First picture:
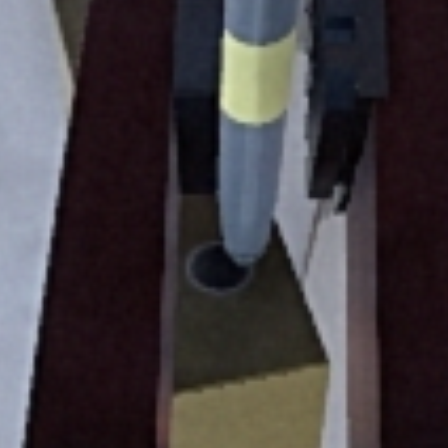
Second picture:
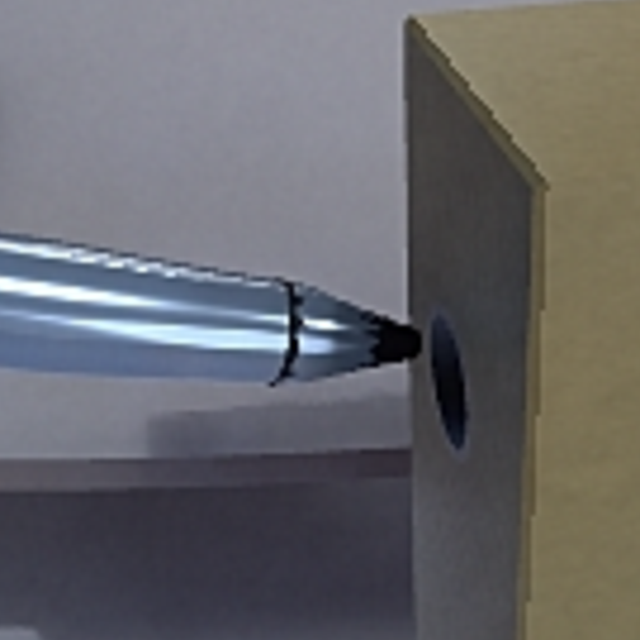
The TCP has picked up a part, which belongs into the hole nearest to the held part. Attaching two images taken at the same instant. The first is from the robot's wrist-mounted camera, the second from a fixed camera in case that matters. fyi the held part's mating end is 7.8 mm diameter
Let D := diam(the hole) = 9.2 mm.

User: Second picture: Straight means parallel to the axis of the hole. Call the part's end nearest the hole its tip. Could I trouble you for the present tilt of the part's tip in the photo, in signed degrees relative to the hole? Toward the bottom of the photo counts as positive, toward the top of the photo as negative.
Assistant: +11.2°
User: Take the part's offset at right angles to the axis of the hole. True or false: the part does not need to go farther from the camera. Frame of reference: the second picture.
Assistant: True
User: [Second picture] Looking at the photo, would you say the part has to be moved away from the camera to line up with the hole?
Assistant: No
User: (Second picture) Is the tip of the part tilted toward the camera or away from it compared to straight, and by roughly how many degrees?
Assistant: Away from the camera, 12.9°
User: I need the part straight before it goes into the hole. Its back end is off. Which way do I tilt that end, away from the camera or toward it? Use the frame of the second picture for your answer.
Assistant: Away from the camera.
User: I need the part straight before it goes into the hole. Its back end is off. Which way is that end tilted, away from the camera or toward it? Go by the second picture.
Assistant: Toward the camera.
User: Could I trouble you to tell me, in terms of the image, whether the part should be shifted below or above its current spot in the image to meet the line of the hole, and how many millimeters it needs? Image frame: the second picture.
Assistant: Below, 3 mm
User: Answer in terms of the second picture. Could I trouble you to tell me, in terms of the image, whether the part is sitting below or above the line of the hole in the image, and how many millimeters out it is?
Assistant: Above, 3 mm
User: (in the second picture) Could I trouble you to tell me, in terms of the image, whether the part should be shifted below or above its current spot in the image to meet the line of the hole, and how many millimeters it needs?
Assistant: Below, 3 mm
